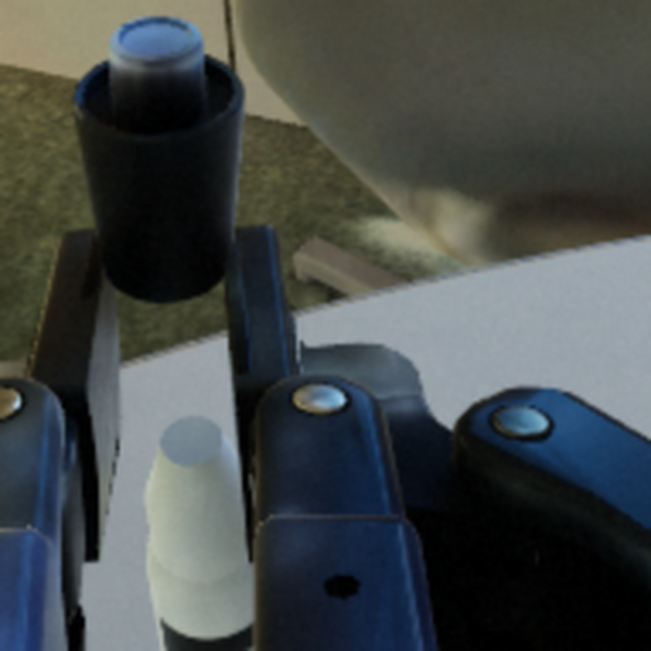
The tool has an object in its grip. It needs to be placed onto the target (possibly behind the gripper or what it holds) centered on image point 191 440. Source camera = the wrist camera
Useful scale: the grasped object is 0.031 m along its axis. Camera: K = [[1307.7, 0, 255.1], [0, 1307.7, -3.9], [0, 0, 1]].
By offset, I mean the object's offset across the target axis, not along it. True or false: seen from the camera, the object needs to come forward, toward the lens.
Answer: True
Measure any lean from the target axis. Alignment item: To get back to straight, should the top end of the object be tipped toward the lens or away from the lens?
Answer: The top end should be tipped 2° toward the lens.
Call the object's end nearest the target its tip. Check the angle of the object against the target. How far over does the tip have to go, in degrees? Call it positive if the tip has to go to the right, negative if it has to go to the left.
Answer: +4°
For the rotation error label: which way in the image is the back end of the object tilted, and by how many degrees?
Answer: Right, 4°
